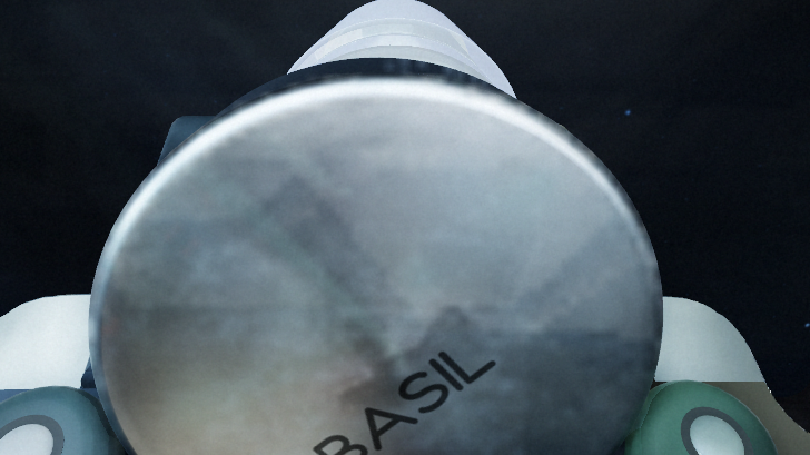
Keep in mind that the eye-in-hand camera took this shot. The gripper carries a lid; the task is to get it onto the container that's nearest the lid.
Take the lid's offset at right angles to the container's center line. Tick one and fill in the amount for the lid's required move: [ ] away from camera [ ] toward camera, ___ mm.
Toward camera, 0.7 mm
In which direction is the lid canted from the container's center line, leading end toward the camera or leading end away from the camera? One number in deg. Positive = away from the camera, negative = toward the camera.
4
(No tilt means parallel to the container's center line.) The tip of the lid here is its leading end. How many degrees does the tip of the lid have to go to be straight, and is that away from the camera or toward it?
4°, toward the camera
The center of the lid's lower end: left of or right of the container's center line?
left
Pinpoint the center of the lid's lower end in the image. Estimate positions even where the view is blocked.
[378, 287]
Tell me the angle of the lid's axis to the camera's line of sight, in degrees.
28 degrees
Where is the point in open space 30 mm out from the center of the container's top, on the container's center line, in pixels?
[394, 305]
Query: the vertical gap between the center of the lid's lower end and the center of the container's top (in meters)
0.0258 m
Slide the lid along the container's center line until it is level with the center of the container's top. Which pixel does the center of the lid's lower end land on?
[383, 190]
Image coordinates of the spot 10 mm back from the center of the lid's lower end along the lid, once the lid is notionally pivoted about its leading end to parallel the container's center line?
[375, 351]
